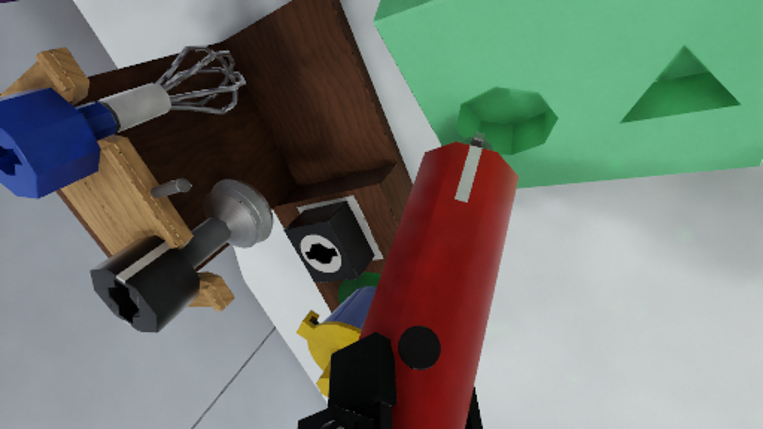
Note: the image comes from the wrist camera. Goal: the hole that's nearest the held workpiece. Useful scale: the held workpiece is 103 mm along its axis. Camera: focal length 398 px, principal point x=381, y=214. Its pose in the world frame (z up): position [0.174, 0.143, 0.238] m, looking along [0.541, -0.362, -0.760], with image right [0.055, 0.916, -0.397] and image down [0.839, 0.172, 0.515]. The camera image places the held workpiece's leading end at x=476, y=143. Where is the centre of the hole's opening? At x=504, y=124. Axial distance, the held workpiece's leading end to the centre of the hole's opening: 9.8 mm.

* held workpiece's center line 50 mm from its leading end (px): x=443, y=258
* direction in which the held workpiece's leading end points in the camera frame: [0.32, -0.84, 0.43]
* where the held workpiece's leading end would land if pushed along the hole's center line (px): x=479, y=124
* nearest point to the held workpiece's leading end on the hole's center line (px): x=502, y=143
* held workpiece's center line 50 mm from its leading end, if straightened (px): x=461, y=261
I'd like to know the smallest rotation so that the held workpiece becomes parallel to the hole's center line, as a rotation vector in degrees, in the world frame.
[-6, 0, 3]
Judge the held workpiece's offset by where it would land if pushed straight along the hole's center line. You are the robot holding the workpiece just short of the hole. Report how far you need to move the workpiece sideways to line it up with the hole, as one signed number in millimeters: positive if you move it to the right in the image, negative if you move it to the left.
+9.5 mm
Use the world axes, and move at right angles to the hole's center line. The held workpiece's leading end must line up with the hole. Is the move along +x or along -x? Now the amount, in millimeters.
-x, 0.4 mm
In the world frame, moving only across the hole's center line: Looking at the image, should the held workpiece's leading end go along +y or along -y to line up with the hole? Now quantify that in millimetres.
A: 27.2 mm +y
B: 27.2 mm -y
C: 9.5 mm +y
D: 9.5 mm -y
C
